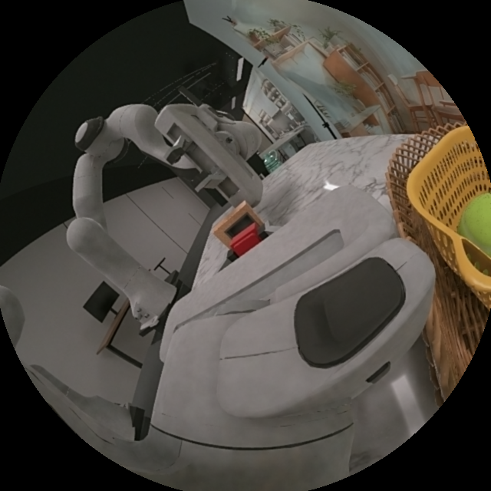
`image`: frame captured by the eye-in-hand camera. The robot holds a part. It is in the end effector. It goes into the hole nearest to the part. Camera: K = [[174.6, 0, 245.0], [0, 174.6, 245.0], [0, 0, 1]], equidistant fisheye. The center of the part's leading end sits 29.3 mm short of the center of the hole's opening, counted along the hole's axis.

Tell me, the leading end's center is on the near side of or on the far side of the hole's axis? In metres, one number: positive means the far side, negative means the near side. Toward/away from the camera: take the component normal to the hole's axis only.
-0.0009
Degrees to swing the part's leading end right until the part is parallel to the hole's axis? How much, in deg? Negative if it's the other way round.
-9
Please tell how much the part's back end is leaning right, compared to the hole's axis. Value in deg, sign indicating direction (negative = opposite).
-9
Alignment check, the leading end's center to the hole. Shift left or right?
left
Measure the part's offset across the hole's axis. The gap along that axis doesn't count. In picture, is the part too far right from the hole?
Yes
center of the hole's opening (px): [245, 232]
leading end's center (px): [252, 241]
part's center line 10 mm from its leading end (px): [252, 245]
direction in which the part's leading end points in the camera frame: [0.10, -0.44, 0.89]
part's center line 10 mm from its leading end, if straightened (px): [253, 245]
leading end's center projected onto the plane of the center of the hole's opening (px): [250, 231]
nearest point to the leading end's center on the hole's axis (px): [247, 242]
